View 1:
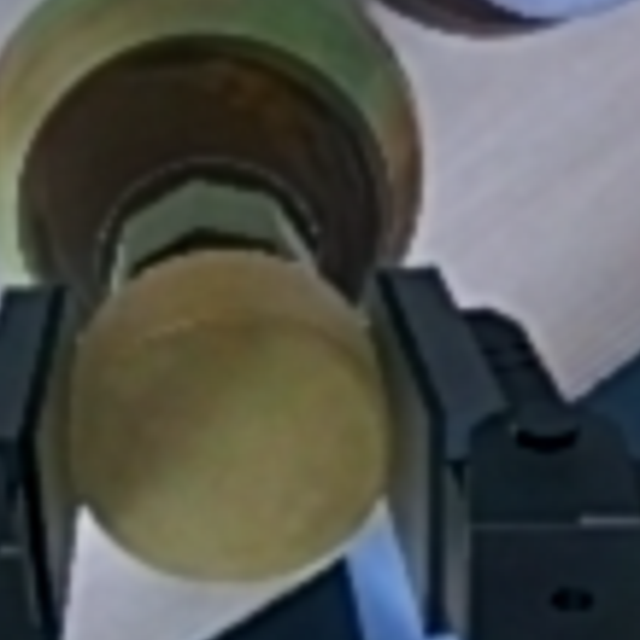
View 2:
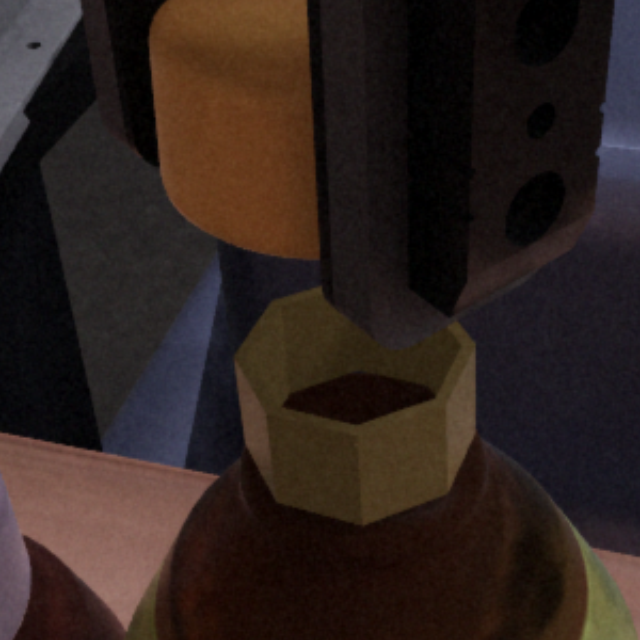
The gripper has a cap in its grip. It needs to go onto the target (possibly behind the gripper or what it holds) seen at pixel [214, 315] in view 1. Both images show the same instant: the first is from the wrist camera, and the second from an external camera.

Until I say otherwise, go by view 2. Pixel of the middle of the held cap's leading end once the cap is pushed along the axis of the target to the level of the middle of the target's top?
(338, 357)
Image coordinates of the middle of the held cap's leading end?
(325, 172)
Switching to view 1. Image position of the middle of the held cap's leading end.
(224, 382)
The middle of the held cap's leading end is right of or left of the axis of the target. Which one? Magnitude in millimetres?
right, 0.3 mm
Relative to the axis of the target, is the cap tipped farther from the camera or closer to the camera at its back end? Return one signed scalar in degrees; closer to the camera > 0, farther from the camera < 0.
-2.7
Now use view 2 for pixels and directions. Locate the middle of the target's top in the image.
(354, 350)
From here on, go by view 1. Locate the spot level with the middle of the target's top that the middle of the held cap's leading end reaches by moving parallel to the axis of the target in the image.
(216, 299)
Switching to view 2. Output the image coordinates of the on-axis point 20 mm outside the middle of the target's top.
(345, 195)
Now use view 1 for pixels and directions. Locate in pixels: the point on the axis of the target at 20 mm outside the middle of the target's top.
(221, 386)
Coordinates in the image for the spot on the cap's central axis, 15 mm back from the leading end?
(231, 455)
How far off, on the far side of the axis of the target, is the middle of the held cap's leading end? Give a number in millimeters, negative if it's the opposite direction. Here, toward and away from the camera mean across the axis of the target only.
-1.9
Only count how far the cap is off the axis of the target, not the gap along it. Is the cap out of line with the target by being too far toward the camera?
Yes
